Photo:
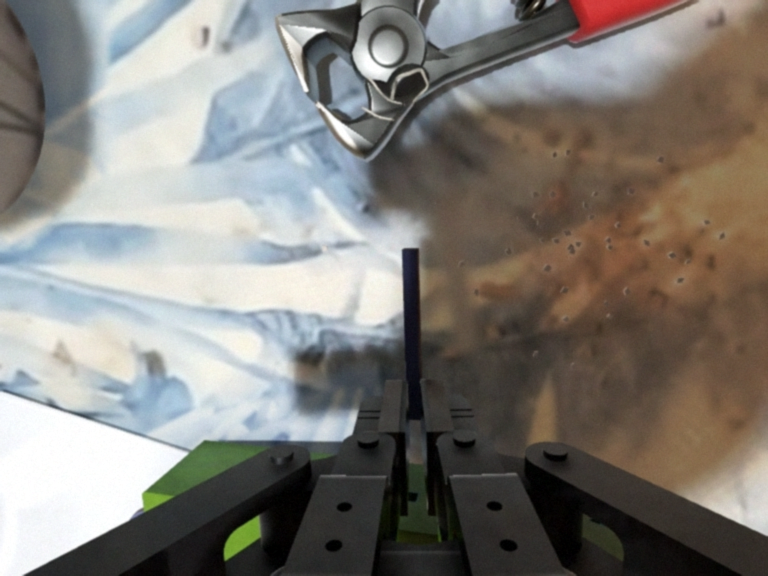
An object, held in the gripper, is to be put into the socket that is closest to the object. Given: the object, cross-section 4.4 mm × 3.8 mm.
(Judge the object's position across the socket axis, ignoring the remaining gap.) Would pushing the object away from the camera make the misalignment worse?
Yes
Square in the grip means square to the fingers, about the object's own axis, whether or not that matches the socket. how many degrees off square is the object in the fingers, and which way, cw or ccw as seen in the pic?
11° cw
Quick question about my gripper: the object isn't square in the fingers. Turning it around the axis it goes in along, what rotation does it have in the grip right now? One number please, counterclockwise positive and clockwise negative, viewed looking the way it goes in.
-11°
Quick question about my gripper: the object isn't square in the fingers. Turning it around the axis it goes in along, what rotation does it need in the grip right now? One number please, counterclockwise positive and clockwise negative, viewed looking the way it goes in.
11°
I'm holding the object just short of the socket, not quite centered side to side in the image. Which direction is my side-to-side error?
Rightward.
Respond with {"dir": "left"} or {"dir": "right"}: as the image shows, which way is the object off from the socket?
{"dir": "right"}
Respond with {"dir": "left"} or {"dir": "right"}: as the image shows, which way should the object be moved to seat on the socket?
{"dir": "left"}
